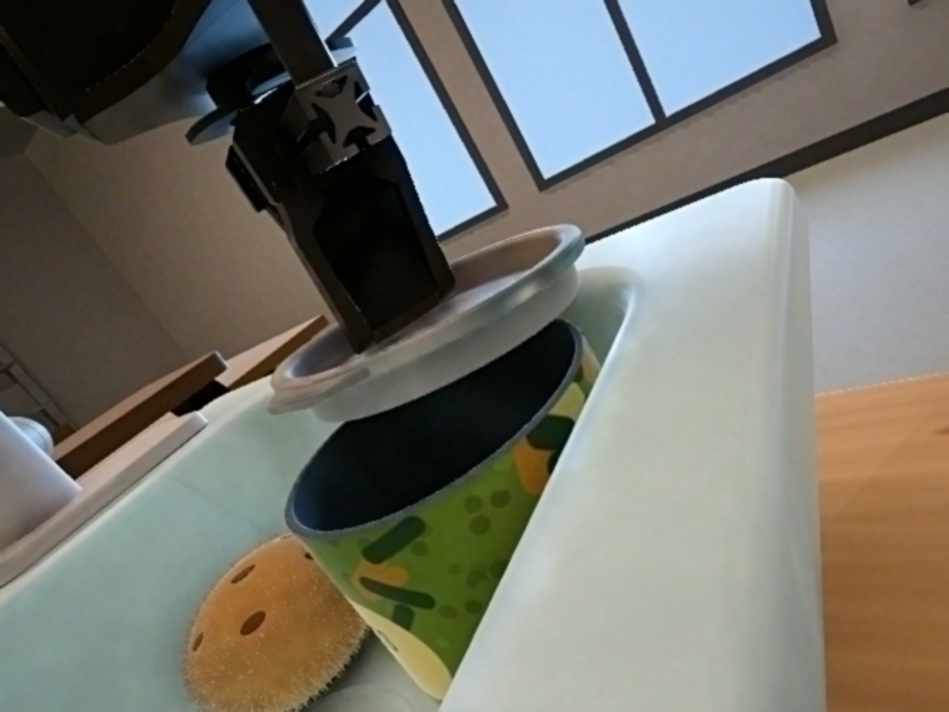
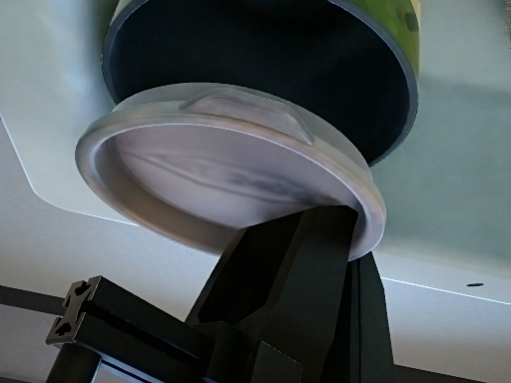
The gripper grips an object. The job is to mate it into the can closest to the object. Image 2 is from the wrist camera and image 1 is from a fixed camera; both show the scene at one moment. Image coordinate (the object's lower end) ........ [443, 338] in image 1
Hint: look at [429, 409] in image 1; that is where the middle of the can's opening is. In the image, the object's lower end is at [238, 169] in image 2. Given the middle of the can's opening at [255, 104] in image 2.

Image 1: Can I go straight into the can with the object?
No. Tilt the object's back end 5 degrees left, pivoting on its leading end. Move the object 9.6 mm left and 8.8 mm to the near side. Then slide it straight in.
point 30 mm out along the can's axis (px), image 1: [338, 272]
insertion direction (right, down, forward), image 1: [0.50, 0.81, 0.30]
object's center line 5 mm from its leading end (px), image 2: [233, 189]
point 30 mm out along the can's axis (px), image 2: [228, 236]
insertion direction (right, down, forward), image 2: [0.16, -0.85, 0.50]
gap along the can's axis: 7.9 mm
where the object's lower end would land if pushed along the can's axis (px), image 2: [245, 139]
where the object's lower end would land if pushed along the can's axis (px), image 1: [463, 370]
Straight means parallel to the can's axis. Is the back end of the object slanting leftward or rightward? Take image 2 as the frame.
It slants leftward.
